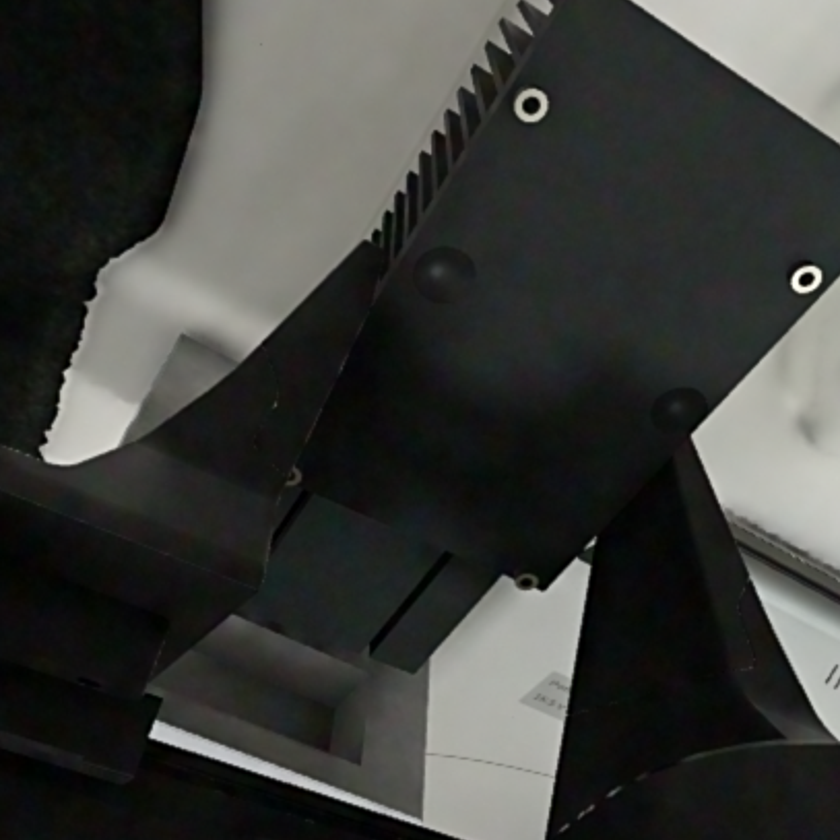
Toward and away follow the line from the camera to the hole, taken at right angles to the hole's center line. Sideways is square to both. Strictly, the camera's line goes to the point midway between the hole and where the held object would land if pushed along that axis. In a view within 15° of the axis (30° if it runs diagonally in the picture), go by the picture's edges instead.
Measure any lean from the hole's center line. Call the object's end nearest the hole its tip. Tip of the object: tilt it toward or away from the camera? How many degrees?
Away, 2°
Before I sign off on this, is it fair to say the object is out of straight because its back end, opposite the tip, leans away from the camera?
Yes
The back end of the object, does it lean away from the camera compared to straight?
Yes
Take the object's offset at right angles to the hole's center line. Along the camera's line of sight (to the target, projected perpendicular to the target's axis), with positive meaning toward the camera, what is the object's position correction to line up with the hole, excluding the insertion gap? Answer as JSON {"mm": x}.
{"mm": 16}
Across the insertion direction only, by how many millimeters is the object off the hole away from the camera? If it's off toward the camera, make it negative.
+16 mm
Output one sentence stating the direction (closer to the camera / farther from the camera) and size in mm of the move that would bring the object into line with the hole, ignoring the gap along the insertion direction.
Move it 16 mm closer to the camera.
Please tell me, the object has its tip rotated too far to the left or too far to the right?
Too far to the right.
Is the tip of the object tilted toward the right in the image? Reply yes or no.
yes
